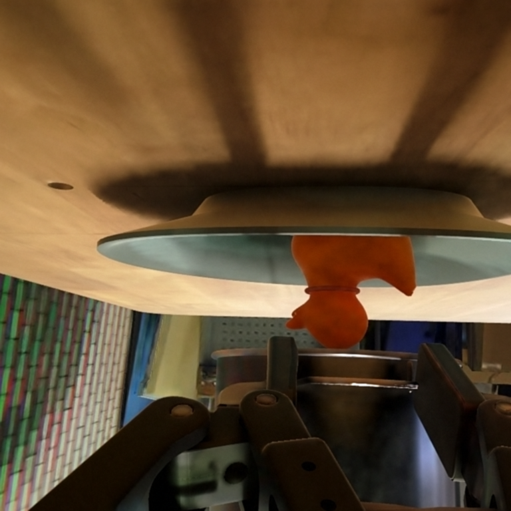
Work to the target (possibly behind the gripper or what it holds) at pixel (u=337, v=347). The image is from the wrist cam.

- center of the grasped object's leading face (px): (332, 357)
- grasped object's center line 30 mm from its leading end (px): (332, 437)
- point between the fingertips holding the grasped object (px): (353, 367)
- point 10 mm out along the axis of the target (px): (337, 373)
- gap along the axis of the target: 4.1 mm
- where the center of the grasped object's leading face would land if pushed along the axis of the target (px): (332, 347)

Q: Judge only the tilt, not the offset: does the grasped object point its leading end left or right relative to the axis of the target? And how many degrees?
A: 0°

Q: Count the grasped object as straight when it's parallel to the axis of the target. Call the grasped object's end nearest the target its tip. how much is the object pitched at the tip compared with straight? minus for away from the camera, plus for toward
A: -4°

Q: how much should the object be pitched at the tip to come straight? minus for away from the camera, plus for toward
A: +4°

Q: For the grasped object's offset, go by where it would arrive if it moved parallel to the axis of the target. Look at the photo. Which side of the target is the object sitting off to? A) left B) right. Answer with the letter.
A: A

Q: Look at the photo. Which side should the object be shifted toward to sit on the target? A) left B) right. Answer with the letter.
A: B
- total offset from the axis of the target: 3.1 mm
